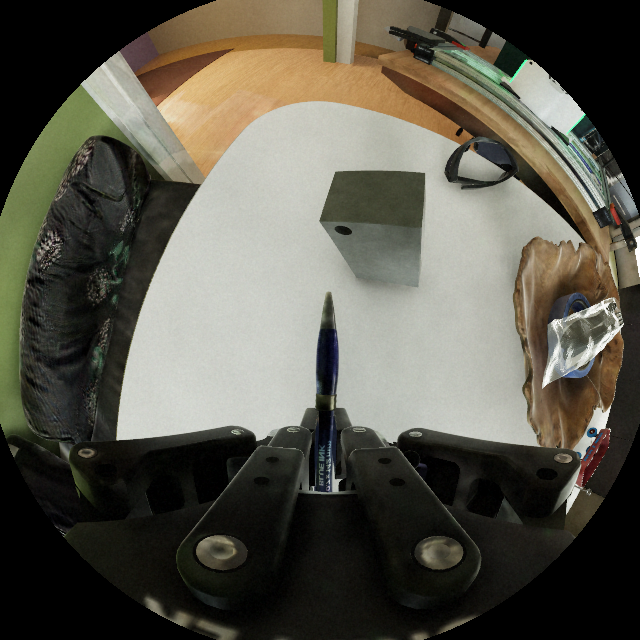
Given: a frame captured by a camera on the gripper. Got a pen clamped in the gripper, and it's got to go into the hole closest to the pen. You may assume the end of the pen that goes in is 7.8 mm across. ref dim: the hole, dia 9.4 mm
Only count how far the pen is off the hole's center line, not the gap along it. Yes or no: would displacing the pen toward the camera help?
Yes
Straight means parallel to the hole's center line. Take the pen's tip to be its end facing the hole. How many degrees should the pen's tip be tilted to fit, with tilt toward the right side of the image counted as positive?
13°
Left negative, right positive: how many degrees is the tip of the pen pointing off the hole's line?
-13°
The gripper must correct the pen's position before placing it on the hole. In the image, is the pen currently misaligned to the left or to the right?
To the right
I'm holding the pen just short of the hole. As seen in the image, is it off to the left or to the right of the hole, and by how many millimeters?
To the right, 0.8 mm
